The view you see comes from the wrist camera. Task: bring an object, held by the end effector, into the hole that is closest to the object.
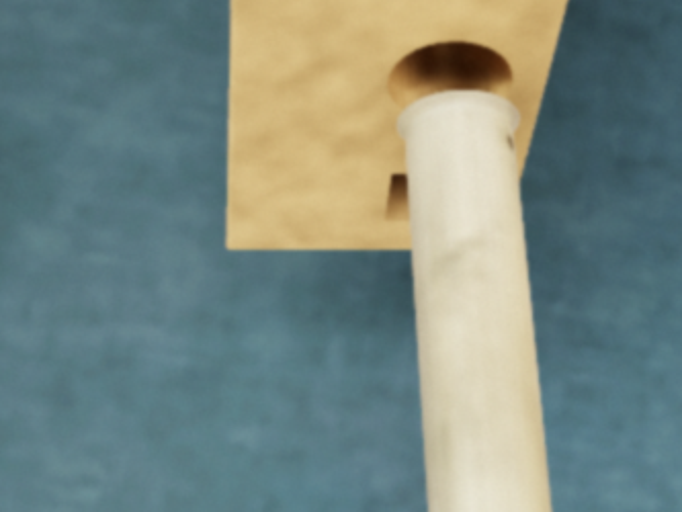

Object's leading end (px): (458, 122)
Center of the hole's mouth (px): (450, 82)
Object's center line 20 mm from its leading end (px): (468, 251)
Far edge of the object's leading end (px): (461, 152)
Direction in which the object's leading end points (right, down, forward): [-0.10, -0.85, 0.52]
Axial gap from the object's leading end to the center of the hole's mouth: 7.1 mm
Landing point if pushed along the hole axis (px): (454, 82)

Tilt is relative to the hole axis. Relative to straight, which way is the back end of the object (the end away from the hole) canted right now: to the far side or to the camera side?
Far side

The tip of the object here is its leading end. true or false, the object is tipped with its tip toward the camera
true
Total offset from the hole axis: 0.6 mm
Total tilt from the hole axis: 7 degrees
